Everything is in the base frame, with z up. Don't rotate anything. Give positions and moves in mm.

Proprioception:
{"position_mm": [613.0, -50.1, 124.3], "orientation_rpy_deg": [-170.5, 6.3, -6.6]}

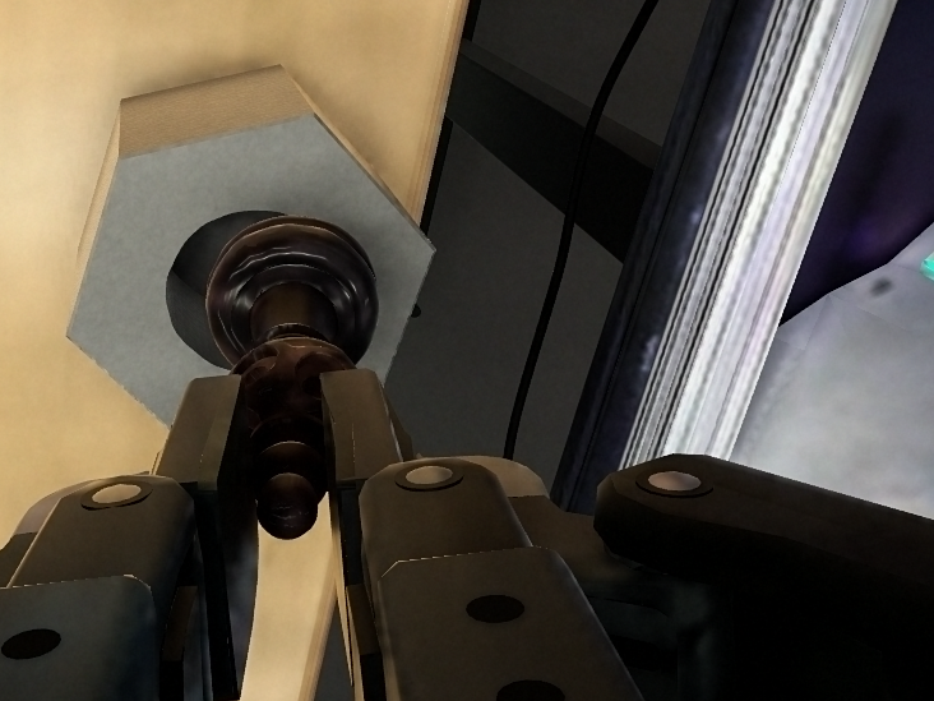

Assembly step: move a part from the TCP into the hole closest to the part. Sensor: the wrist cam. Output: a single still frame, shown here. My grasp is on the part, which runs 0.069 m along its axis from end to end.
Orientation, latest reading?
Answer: [-170.5, 6.3, -6.6]
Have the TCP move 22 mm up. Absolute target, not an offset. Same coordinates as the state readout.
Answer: [613.0, -50.1, 146.3]
